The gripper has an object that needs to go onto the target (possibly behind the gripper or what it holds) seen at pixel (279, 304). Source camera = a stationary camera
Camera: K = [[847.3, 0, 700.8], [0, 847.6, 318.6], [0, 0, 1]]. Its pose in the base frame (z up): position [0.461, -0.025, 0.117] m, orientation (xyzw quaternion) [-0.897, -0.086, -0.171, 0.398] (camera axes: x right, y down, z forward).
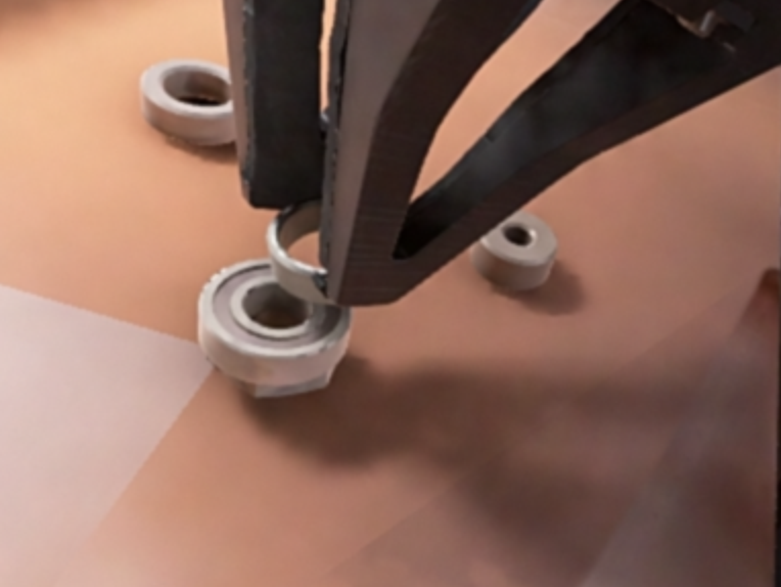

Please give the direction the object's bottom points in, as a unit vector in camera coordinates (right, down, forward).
[-0.26, 0.63, 0.73]
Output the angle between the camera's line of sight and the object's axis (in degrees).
43°
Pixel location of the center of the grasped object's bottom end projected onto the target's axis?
(281, 278)
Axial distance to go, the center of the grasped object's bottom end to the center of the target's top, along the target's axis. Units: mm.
5.7 mm
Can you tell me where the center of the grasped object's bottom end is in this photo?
(333, 264)
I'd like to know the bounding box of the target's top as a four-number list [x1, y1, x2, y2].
[199, 256, 353, 356]
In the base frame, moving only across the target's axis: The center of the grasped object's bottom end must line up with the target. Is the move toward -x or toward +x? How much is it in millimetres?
-x, 5.6 mm
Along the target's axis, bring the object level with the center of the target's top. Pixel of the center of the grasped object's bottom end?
(329, 289)
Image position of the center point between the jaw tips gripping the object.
(322, 242)
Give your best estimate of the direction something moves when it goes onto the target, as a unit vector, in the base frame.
[0.00, 0.00, -1.00]
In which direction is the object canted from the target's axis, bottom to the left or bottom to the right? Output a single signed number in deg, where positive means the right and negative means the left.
8
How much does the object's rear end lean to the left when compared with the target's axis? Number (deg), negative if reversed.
8
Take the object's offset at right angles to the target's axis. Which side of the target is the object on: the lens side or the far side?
the far side
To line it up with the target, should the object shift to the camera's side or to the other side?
the camera's side
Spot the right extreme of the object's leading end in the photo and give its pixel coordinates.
(392, 266)
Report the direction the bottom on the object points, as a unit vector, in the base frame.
[0.12, 0.12, -0.99]
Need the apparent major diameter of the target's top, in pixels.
155 px
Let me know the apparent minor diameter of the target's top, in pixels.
99 px
